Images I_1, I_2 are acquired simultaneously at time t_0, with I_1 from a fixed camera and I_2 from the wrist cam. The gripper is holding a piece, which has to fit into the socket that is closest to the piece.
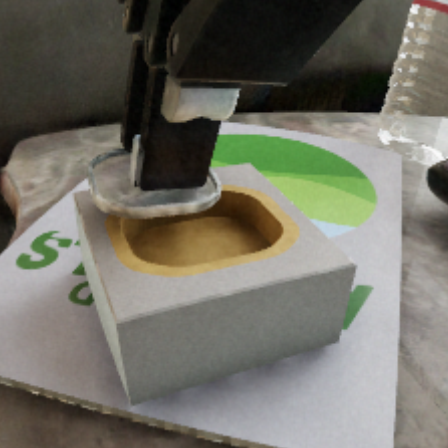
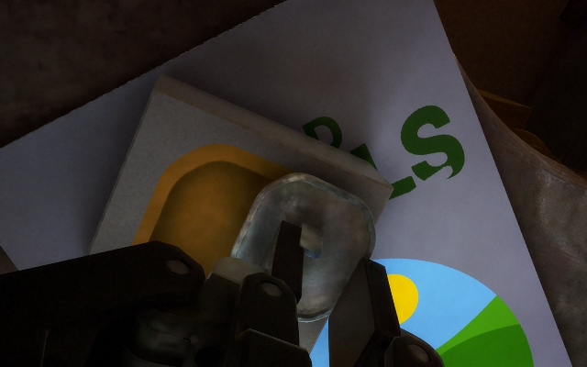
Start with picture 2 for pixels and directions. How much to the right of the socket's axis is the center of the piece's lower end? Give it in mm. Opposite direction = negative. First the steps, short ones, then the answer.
Leading end at (302, 246), socket at (225, 245)
Gap along the axis ≈ 6.4 mm
Pushed straight in, it lands at (298, 238)
Its miss has a component of 72.7 px to the right
Scale that way ≈ 3.61 px/mm
Offset = 72.7 / 3.61 = 20.1 mm
Answer: 20.1
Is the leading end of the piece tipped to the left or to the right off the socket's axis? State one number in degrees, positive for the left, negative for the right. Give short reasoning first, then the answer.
Leading end at (302, 246)
10 mm back along its center line: (300, 262)
If it were straight, that would be at (308, 262)
The difference has a component of 7.9 px to the left
At about 3.92 px/mm, that's 7.9 / 3.92 = 2.0 mm
Its back end leans asin(2.0 / 10) = 12° that way, so its leading end points to the right
Answer: -12
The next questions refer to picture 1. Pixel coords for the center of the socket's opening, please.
(200, 223)
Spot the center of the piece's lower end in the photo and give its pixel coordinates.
(152, 183)
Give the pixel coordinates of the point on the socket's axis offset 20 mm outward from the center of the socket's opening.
(202, 160)
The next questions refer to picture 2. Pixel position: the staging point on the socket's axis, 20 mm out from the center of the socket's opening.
(228, 276)
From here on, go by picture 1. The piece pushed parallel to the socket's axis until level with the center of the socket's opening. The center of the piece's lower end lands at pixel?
(153, 202)
